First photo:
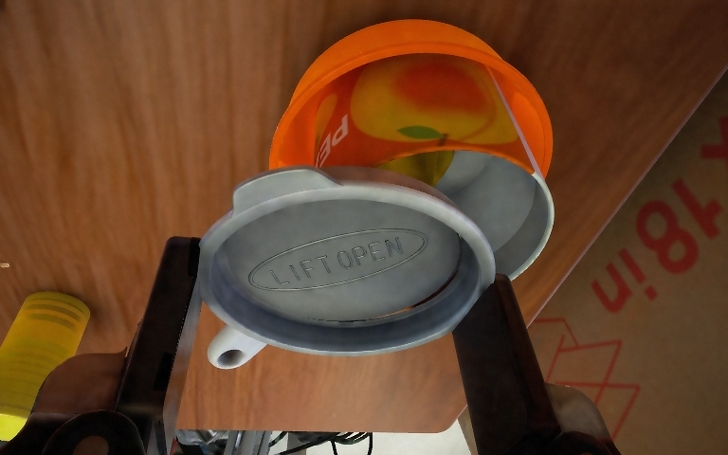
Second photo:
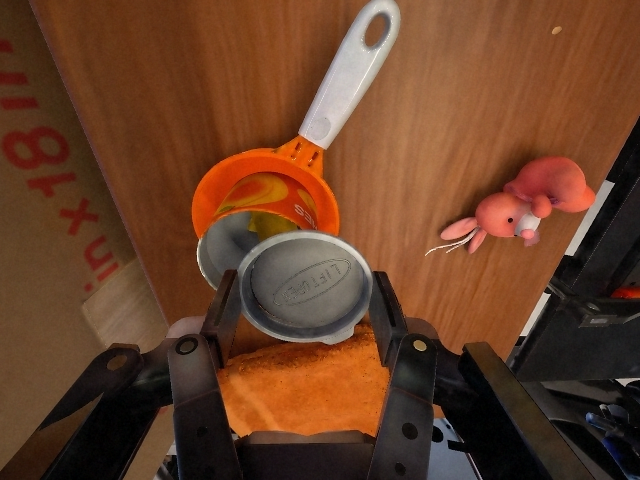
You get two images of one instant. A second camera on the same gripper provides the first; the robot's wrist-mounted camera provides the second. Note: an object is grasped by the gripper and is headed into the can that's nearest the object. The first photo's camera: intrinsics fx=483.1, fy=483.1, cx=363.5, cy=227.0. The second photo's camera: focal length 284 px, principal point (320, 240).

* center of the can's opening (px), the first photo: (431, 241)
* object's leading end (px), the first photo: (345, 258)
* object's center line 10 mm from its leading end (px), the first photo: (345, 294)
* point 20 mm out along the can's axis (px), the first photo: (444, 303)
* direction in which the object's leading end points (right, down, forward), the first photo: [-0.04, -0.76, 0.65]
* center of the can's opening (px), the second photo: (259, 263)
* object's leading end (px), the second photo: (305, 281)
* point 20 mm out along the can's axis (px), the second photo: (253, 289)
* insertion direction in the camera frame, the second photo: [-0.03, -0.53, 0.85]
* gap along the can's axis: 11.5 mm
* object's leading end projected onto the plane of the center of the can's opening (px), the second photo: (305, 267)
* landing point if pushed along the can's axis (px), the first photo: (344, 223)
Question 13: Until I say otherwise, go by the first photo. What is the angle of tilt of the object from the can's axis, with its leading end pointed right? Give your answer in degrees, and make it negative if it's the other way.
1.4
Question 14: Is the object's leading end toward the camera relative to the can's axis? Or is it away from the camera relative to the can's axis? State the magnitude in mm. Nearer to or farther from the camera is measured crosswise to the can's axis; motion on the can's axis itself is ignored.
toward, 10.9 mm
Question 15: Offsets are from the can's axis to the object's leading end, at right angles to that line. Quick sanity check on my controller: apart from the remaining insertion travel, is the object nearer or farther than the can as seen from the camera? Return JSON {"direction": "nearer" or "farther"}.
{"direction": "nearer"}
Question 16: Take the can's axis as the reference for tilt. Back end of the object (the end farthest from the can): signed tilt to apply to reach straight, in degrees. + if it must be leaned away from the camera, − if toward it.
-3.4°
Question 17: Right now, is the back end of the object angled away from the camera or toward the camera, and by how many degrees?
Away from the camera, 3.4 degrees
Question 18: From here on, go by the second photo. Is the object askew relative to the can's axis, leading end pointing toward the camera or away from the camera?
away
